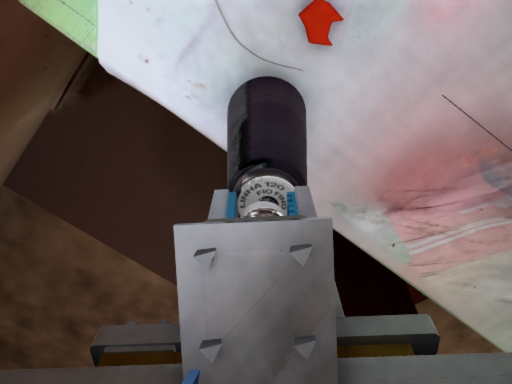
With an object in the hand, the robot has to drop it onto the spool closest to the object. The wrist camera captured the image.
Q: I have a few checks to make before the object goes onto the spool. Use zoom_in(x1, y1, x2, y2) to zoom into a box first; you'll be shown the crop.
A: zoom_in(180, 150, 340, 310)
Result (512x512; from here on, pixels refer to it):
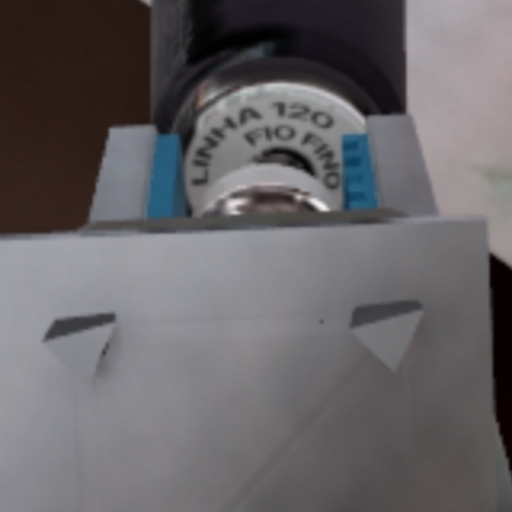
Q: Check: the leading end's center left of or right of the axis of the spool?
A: left
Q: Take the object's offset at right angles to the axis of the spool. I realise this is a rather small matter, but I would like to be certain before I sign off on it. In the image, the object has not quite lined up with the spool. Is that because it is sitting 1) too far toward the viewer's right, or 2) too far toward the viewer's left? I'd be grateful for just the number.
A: 2
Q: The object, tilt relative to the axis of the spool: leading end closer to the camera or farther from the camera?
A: farther
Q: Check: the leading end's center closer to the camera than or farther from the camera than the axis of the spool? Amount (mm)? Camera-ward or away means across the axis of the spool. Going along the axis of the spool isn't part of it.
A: farther, 0.4 mm
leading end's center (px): (268, 236)
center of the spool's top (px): (278, 178)
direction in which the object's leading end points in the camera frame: [0.02, -0.32, 0.95]
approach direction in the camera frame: [0.01, -0.54, 0.84]
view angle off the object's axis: 23°
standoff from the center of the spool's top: 13.0 mm
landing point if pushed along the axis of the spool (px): (267, 181)
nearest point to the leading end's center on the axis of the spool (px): (279, 233)
